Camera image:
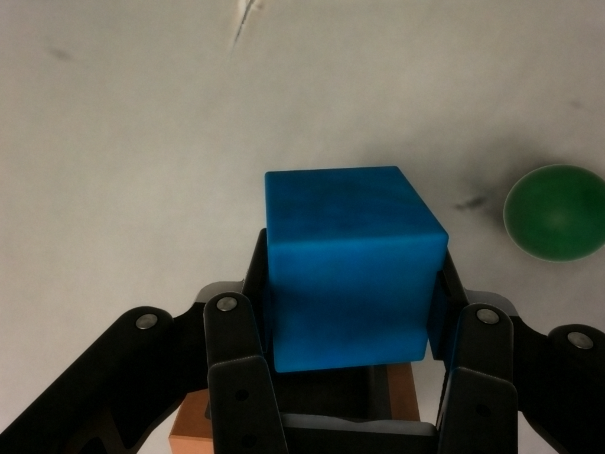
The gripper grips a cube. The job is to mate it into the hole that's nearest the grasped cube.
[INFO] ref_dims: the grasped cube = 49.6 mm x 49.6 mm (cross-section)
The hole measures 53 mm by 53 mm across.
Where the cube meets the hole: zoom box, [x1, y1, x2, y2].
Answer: [170, 94, 530, 454]
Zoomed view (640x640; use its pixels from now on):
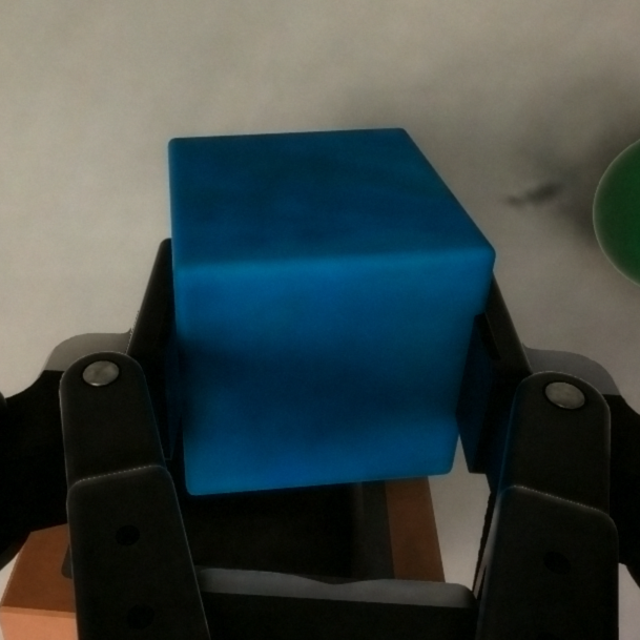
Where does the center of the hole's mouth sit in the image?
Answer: (239, 459)
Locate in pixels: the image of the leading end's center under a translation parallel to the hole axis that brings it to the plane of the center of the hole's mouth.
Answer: (295, 449)
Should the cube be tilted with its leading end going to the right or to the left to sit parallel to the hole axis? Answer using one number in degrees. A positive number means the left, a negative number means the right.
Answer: 1
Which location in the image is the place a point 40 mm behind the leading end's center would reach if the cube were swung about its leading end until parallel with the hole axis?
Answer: (310, 233)
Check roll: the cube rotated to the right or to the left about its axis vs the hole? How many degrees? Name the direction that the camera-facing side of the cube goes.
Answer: Right, 10°
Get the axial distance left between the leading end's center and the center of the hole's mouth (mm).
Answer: 16.6 mm
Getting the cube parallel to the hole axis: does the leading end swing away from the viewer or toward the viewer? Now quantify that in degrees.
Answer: Away, 1°
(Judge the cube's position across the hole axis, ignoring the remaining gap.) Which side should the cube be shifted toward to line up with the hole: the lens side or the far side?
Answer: the lens side
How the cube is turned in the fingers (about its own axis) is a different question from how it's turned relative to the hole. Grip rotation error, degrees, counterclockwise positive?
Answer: +10°
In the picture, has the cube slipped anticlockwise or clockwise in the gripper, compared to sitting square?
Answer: anticlockwise
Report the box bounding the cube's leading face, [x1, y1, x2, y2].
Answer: [178, 316, 453, 499]
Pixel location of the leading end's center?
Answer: (299, 394)
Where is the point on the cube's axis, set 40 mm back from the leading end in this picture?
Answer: (307, 232)
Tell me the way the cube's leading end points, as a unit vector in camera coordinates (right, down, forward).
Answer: [0.01, 0.86, 0.51]
